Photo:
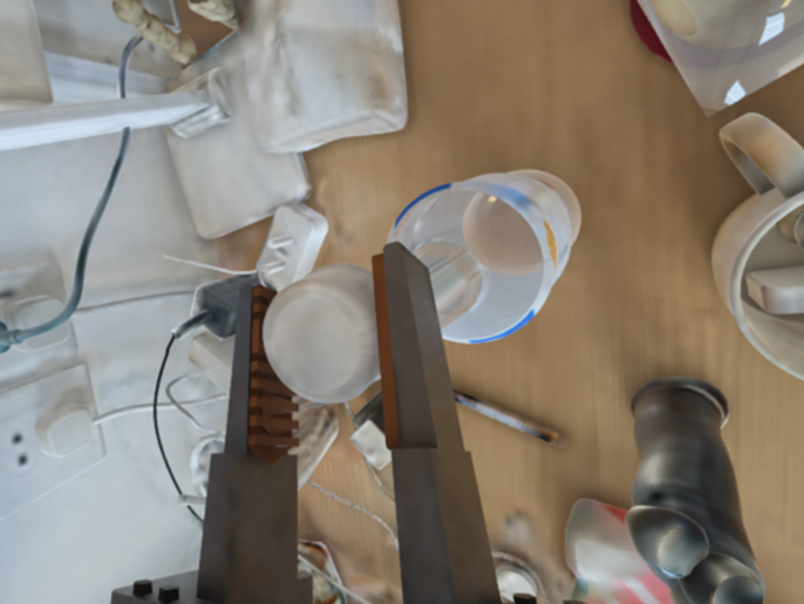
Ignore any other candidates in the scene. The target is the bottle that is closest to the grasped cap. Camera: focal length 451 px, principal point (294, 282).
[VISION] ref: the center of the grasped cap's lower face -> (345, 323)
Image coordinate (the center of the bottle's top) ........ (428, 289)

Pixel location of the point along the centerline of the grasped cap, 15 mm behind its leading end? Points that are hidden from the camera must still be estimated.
(318, 342)
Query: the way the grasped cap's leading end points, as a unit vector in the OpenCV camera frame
[0.49, -0.18, 0.85]
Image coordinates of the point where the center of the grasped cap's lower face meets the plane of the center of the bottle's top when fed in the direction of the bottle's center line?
(400, 289)
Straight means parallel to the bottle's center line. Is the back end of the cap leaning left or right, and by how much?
Right, 4°
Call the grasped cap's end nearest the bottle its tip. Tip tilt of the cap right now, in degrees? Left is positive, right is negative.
+4°
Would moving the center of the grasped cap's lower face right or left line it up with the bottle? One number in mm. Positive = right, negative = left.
+8.9
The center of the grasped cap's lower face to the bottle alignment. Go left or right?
Right
